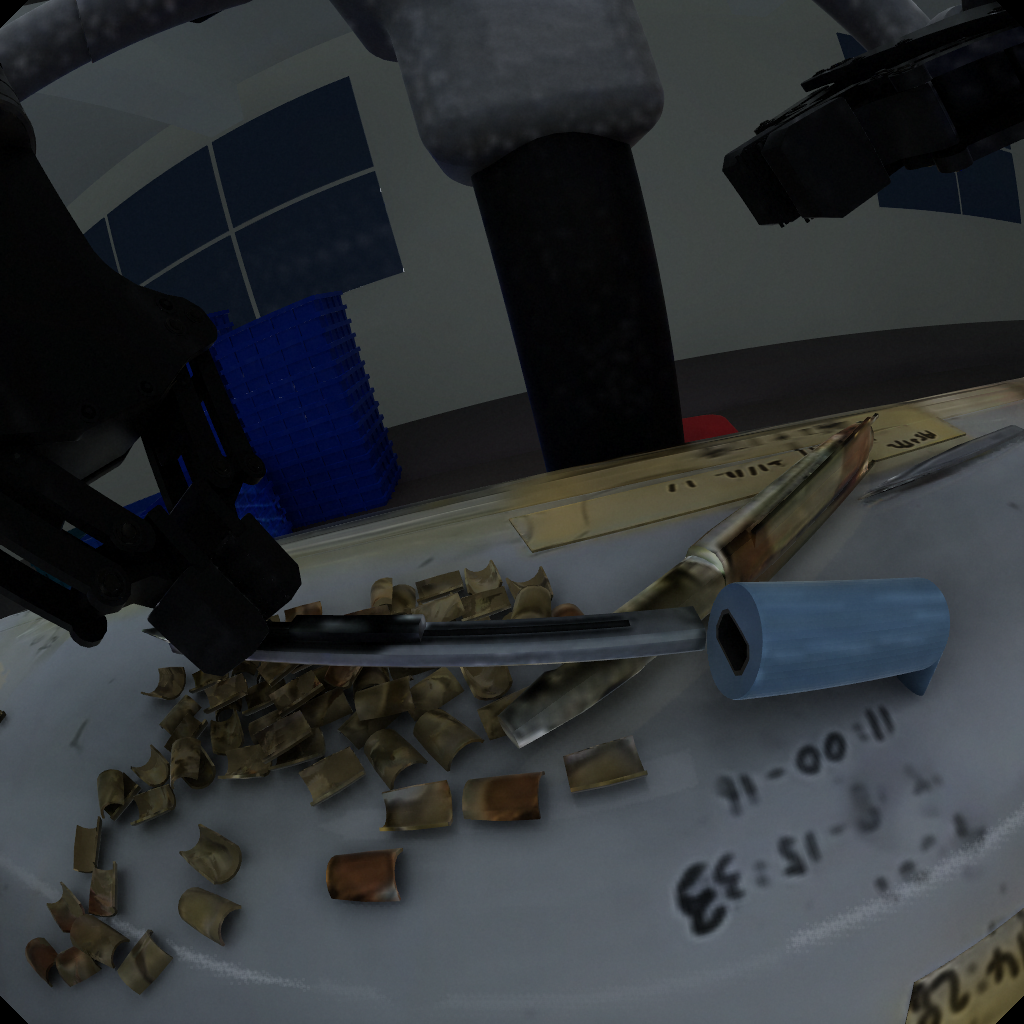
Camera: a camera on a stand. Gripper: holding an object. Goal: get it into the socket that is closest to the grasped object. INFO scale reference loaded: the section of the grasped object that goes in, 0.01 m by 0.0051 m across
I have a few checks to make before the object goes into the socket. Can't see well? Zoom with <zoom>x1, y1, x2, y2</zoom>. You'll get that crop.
<zoom>510, 490, 820, 800</zoom>
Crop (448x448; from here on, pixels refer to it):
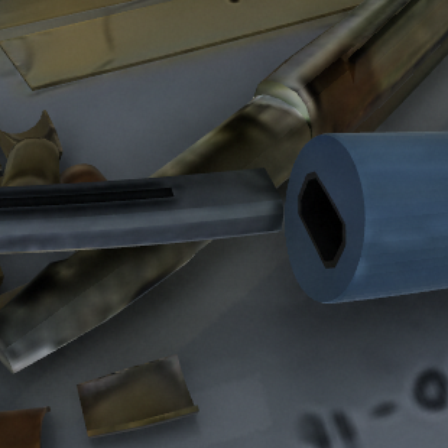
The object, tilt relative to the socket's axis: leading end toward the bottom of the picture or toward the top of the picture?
up
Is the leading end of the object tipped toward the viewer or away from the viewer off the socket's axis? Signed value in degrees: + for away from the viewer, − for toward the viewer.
-7.8
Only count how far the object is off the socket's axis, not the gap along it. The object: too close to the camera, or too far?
Too far
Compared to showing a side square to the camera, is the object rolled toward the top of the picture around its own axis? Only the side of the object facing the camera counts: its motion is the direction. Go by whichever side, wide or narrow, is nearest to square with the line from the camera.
no
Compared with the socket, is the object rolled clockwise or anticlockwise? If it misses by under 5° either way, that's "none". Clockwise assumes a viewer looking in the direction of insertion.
anticlockwise
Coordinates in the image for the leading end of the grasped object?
(271, 199)
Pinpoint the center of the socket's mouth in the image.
(320, 218)
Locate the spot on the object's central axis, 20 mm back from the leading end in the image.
(117, 213)
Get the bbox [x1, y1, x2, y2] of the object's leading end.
[259, 168, 283, 231]
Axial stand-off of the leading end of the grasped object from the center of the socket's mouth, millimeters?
2.7 mm
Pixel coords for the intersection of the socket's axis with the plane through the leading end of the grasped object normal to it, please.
(300, 219)
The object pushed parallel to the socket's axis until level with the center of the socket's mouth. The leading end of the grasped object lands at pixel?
(289, 198)
